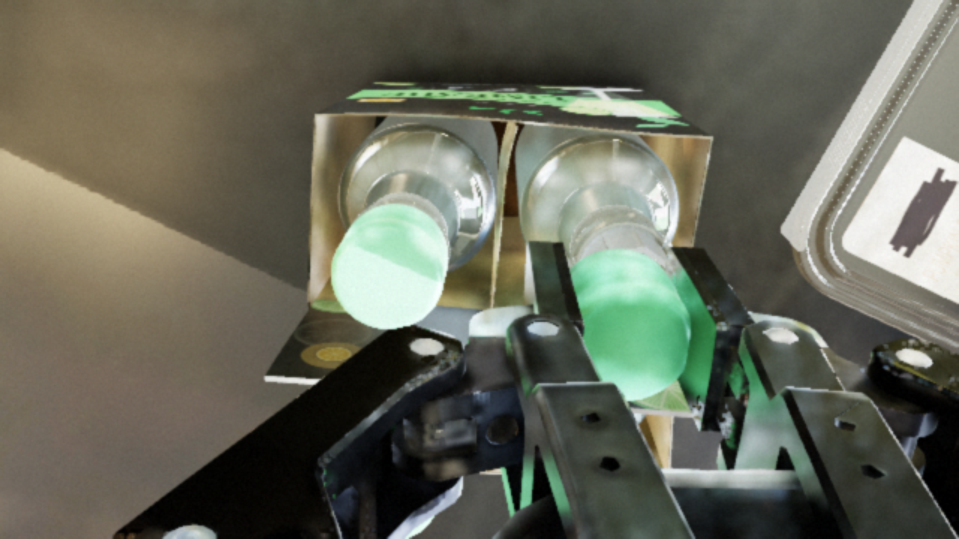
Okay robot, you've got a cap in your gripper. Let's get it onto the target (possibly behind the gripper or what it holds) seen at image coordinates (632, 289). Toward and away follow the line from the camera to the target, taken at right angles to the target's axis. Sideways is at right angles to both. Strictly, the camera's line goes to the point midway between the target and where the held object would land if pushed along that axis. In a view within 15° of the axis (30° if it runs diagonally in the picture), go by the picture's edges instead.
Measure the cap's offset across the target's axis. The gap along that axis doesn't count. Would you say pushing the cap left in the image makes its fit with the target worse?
Yes

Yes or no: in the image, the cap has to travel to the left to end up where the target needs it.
No

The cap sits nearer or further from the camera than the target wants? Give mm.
Nearer, 3.7 mm.

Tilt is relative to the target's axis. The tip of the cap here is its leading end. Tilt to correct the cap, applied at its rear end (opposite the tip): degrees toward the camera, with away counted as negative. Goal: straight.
6°

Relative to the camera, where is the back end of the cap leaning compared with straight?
Away from the camera

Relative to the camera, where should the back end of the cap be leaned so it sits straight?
Toward the camera
